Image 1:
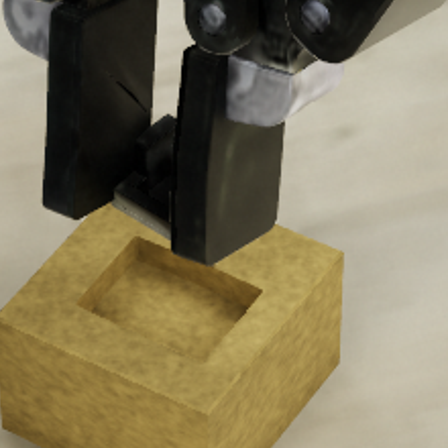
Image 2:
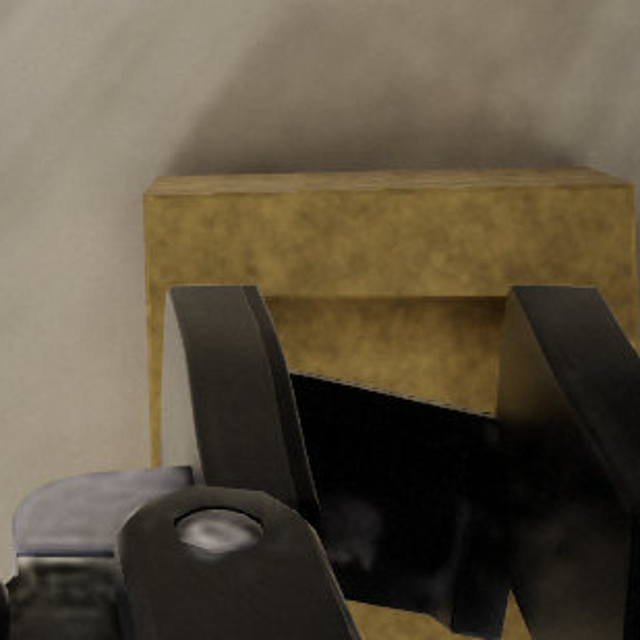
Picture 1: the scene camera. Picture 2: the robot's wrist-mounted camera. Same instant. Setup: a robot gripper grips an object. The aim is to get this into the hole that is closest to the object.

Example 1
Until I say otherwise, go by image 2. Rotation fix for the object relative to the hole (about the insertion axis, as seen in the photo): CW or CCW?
CCW
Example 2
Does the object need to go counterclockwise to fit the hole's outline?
Yes
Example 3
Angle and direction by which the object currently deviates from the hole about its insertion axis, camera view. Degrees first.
13° clockwise
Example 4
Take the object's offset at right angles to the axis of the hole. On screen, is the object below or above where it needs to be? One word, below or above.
below
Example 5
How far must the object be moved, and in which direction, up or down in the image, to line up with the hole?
2.9 mm up
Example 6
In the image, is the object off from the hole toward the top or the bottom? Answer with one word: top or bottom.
bottom
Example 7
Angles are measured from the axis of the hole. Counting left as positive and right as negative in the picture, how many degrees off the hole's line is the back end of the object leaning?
-7°
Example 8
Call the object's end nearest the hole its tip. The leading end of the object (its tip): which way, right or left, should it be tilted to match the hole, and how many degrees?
Right, 7°
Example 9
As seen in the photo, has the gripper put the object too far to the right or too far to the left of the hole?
It has put it too far to the left.
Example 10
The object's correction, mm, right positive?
2.9 mm
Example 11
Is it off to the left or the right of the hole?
left
